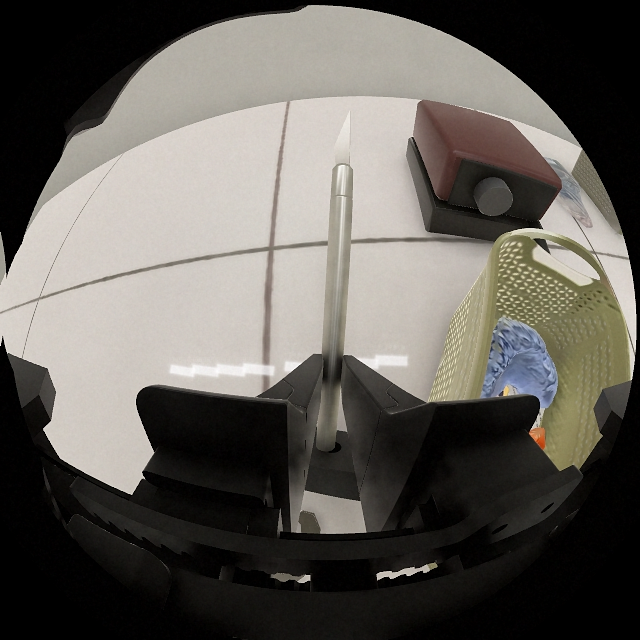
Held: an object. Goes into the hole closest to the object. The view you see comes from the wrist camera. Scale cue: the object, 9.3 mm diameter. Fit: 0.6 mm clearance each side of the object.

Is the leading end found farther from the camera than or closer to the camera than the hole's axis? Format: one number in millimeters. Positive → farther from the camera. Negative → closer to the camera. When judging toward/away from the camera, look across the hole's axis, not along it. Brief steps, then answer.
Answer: Leading end at (325, 447), hole at (331, 446)
Gap along the axis ≈ 1.4 mm
Pushed straight in, it lands at (325, 449)
Its miss has a component of 3.0 px closer to the camera
Scale that way ≈ 1.14 px/mm
Offset = 3.0 / 1.14 = 2.6 mm
Answer: -2.6
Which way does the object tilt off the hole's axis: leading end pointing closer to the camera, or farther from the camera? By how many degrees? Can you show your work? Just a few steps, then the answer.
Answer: Leading end at (325, 447)
50 mm back along its center line: (332, 352)
If it were straight, that would be at (333, 351)
The difference has a component of 0.7 px closer to the camera
At about 0.61 px/mm, that's 0.7 / 0.61 = 1.1 mm
Its tail end leans asin(1.1 / 50) = 1° that way, so its leading end points farther from the camera
Answer: Farther, 1 degree
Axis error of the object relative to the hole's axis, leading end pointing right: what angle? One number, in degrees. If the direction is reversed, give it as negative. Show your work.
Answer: Leading end at (325, 447)
50 mm back along its center line: (332, 352)
If it were straight, that would be at (333, 351)
The difference has a component of 0.7 px left
At about 2.34 px/mm, that's 0.7 / 2.34 = 0.3 mm
Its tail end leans asin(0.3 / 50) = 0° that way
Answer: 0
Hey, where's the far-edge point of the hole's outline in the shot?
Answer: (331, 441)
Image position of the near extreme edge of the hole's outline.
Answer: (330, 452)
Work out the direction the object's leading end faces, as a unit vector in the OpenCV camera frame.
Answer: [-0.05, 0.98, 0.16]
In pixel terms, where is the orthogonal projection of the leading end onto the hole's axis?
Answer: (331, 444)
